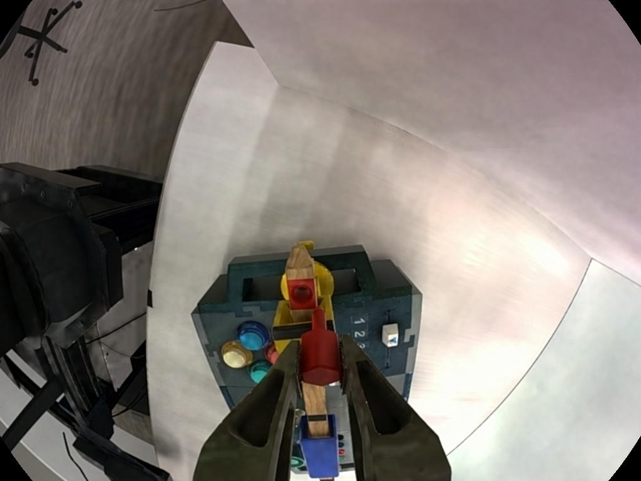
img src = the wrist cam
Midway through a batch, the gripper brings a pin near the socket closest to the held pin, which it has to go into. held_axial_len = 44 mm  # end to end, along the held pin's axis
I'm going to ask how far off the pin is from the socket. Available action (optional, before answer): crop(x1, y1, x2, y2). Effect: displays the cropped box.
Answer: crop(260, 270, 360, 370)
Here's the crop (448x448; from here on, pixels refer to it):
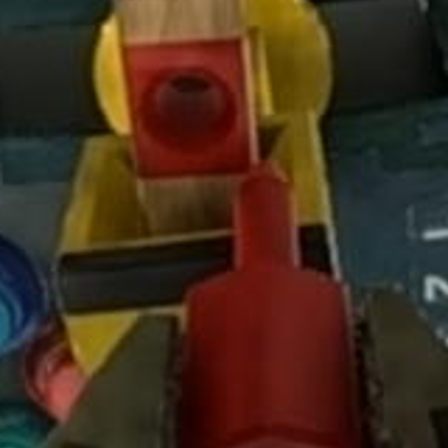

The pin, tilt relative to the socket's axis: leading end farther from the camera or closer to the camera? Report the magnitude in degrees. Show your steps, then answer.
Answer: Leading end at (264,167)
30 mm back along its center line: (270,366)
If it were straight, that would be at (269,315)
The difference has a component of 57.7 px farther from the camera
At about 7.55 px/mm, that's 57.7 / 7.55 = 7.6 mm
Its tail end leans asin(7.6 / 30) = 15° that way, so its leading end points closer to the camera
=> Closer, 15°

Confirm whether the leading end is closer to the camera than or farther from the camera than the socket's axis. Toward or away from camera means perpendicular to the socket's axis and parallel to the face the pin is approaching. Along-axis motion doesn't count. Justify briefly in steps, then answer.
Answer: Leading end at (264,167), socket at (188,111)
Gap along the axis ≈ 10.7 mm
Pushed straight in, it lands at (262,126)
Its miss has a component of 13.7 px farther from the camera
Scale that way ≈ 6.79 px/mm
Offset = 13.7 / 6.79 = 2.0 mm
=> Farther

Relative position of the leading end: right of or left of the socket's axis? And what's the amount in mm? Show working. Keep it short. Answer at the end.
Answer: Leading end at (264,167), socket at (188,111)
Gap along the axis ≈ 10.7 mm
Pushed straight in, it lands at (262,126)
Its miss has a component of 74.6 px right
Scale that way ≈ 7.71 px/mm
Offset = 74.6 / 7.71 = 9.7 mm
=> Right, 9.7 mm

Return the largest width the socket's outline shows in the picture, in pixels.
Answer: 89 px

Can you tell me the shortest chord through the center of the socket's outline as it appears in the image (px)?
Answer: 78 px

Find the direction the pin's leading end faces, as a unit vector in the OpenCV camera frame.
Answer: [-0.03, -0.50, 0.87]

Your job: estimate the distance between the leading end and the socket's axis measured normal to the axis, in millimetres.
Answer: 9.9 mm
